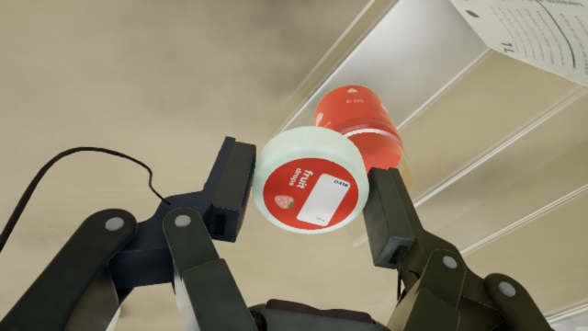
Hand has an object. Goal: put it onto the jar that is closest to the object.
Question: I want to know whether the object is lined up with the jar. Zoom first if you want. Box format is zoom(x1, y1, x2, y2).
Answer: zoom(210, 0, 520, 310)
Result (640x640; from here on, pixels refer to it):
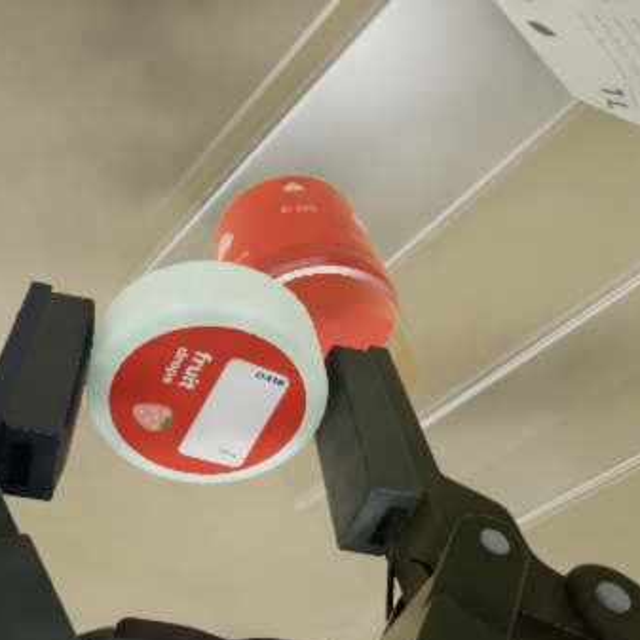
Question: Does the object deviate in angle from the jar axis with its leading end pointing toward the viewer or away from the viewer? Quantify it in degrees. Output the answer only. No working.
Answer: 1° away
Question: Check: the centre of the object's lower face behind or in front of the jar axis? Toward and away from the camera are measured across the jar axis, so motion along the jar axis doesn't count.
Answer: in front
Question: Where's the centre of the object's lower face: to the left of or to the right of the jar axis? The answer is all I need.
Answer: left
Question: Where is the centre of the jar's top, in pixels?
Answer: (325, 383)
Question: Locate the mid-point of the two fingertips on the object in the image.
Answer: (206, 331)
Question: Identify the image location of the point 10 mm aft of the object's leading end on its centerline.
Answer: (205, 384)
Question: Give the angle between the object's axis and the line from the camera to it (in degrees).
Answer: 37
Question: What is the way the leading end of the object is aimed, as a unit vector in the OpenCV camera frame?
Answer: [0.03, -0.58, 0.81]
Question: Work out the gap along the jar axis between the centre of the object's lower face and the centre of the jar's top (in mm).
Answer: 3.1
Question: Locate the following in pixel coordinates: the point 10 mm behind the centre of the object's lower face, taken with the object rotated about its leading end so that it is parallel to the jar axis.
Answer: (205, 384)
